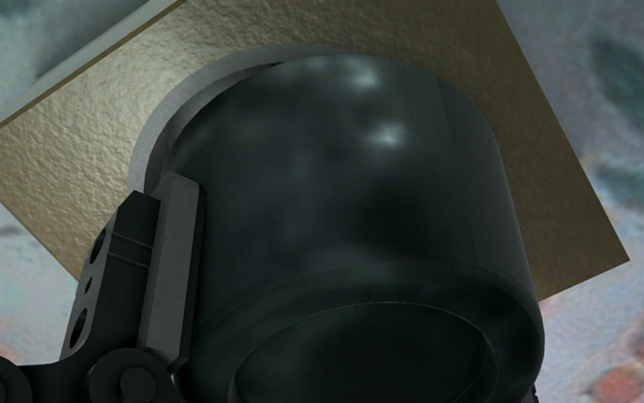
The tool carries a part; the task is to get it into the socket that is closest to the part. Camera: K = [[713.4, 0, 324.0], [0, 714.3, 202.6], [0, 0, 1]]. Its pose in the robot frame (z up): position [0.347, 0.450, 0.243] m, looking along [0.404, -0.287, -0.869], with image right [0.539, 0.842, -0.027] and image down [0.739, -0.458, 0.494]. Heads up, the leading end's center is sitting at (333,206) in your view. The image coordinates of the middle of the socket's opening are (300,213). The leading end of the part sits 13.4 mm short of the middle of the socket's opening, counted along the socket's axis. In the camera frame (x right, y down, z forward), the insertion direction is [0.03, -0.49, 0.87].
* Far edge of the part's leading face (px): (318,318)
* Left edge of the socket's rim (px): (143,201)
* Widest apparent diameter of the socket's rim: 316 px
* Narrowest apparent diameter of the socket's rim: 272 px
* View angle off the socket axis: 30.7 degrees
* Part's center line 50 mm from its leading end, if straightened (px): (327,357)
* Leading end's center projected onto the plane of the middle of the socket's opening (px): (333,179)
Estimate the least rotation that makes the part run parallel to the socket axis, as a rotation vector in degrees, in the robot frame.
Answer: [0, -13, 0]
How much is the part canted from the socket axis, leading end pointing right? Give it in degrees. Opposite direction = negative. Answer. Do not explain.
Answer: -8.1
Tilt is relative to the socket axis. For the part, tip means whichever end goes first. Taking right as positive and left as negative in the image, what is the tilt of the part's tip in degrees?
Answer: -8.1°
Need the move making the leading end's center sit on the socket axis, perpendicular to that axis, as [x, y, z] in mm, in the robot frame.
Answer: [3.8, -12.2, 0.0]
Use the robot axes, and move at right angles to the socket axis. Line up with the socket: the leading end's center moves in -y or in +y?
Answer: -y
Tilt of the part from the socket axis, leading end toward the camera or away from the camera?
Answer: Toward
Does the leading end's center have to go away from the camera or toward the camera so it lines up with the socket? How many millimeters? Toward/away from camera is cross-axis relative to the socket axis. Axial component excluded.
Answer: Away, 10.3 mm
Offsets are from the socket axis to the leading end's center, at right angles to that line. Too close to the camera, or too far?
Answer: Too close.
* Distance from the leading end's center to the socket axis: 12.8 mm
